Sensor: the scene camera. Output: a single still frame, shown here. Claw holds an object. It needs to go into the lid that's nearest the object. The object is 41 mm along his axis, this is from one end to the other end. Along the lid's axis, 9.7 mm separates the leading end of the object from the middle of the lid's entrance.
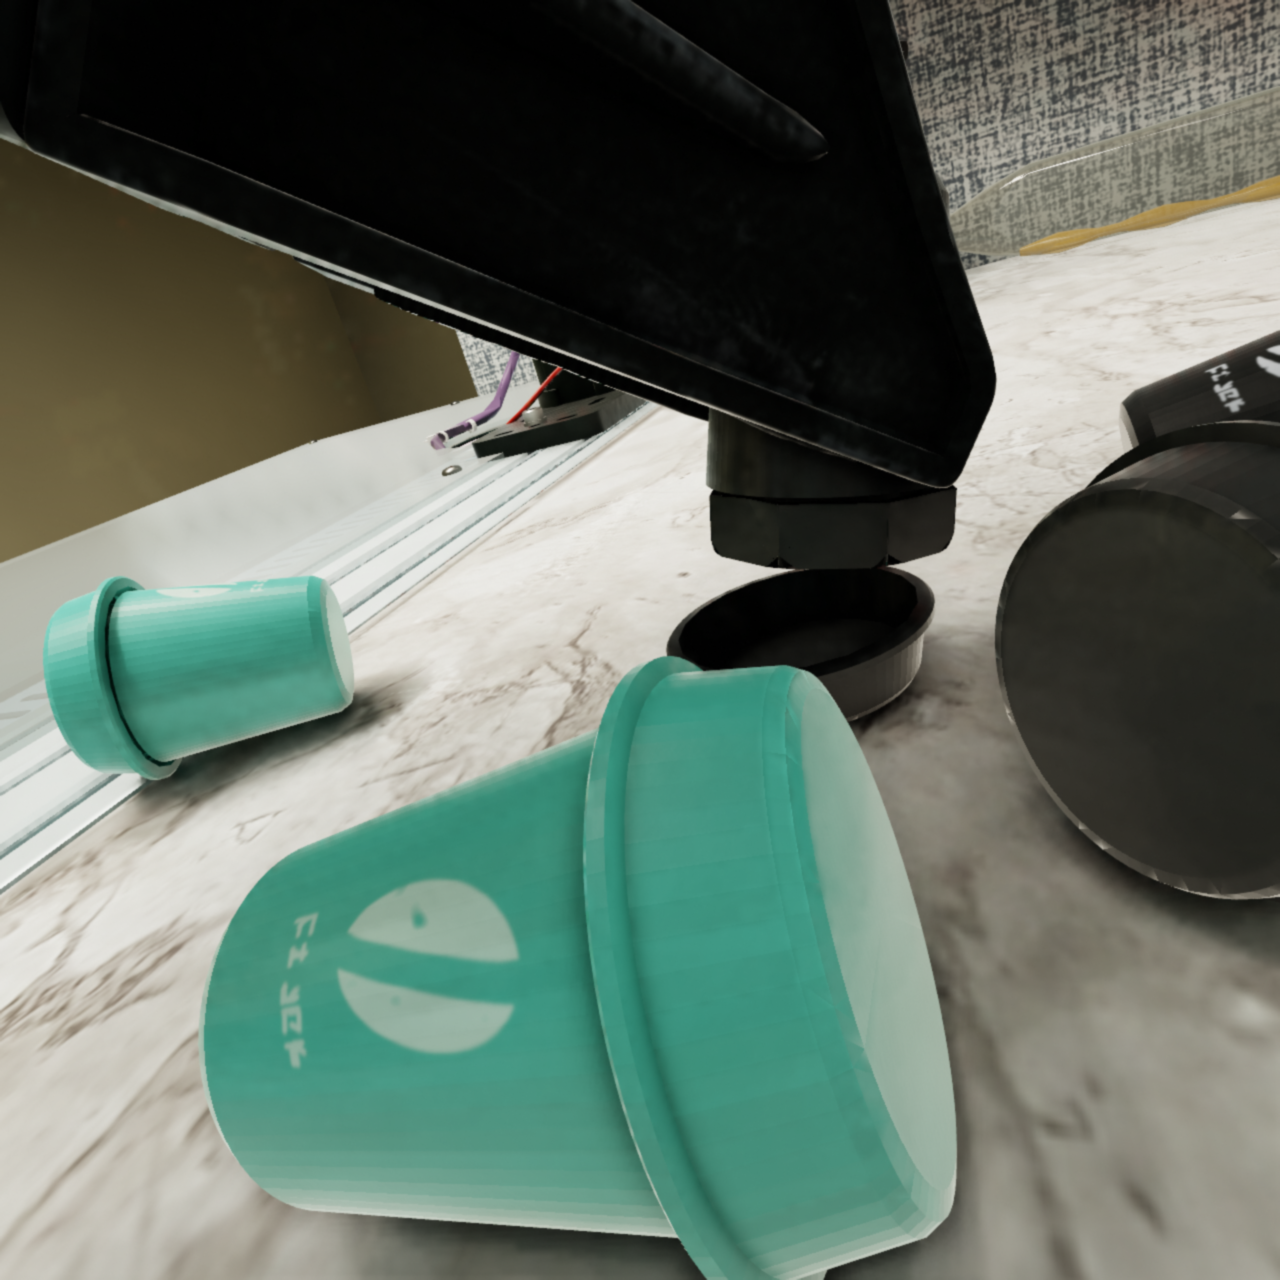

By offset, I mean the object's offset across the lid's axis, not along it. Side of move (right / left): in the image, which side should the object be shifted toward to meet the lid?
Left
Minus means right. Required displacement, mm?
6.3 mm
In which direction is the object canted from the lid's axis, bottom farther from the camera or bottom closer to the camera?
Closer
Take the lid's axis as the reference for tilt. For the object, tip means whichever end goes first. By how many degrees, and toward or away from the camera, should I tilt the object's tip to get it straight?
6 degrees, away from the camera.
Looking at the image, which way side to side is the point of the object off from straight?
Left
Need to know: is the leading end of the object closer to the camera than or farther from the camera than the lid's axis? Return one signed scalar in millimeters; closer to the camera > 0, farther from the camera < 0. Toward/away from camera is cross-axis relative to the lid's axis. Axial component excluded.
1.2
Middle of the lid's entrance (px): (793, 614)
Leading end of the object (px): (827, 541)
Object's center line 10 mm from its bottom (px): (828, 462)
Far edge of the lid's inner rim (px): (788, 573)
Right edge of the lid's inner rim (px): (916, 589)
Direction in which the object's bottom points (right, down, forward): [0.07, 0.94, 0.32]
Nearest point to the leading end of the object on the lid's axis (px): (779, 549)
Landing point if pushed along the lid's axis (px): (841, 608)
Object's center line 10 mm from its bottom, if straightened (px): (813, 466)
